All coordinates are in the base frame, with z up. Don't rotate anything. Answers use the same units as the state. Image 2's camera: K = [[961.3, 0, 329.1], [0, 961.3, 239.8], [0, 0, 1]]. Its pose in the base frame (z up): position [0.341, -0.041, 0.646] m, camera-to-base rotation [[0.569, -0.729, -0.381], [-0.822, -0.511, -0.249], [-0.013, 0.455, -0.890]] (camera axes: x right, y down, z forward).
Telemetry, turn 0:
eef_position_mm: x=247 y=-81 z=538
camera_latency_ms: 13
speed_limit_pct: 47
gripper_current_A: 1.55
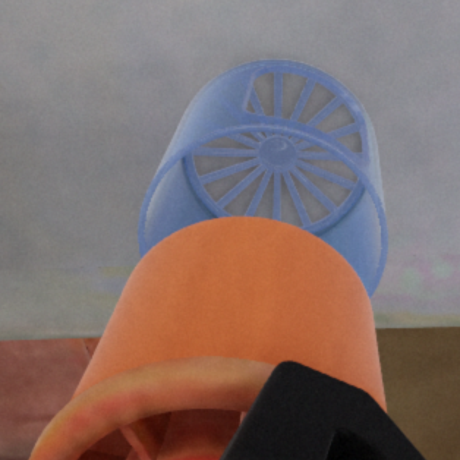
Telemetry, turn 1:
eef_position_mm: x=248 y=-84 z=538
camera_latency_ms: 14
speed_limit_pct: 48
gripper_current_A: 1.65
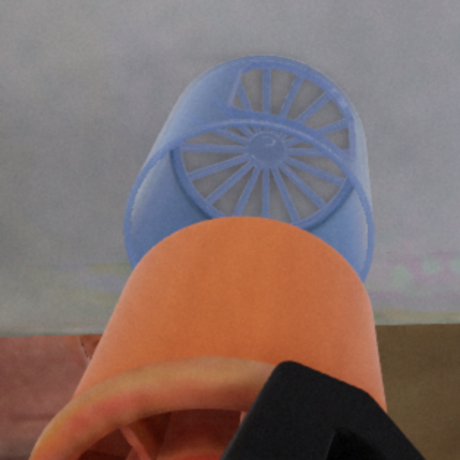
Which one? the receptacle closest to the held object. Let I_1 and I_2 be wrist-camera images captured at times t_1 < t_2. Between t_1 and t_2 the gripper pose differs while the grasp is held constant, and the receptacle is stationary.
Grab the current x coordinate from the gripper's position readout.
248
